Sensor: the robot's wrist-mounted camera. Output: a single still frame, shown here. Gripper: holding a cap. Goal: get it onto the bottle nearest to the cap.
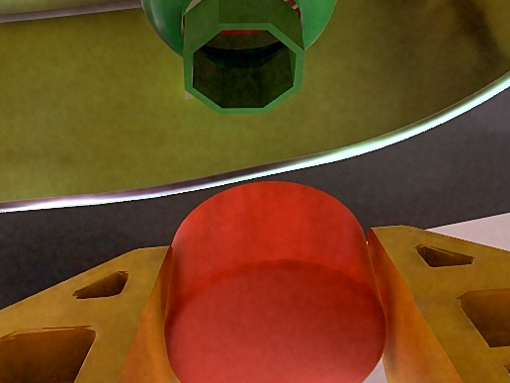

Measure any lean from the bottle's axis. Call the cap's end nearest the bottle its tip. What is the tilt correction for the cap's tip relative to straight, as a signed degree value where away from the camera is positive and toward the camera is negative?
-11°
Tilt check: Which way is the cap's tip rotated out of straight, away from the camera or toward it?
The tip is rotated 11° away from the camera.
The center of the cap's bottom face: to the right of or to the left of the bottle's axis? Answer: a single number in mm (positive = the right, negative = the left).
2.0
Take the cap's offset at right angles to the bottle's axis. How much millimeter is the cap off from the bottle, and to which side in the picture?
2.0 mm to the right
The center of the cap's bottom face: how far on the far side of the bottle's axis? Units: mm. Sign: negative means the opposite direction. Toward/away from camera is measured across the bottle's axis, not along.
5.1
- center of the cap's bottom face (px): [268, 257]
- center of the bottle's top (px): [243, 71]
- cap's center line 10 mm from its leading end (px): [273, 316]
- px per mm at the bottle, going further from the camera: 4.4
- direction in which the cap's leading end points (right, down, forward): [-0.04, -0.44, 0.90]
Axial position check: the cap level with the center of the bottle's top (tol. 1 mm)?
no
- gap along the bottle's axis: 33.5 mm
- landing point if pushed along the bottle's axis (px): [255, 92]
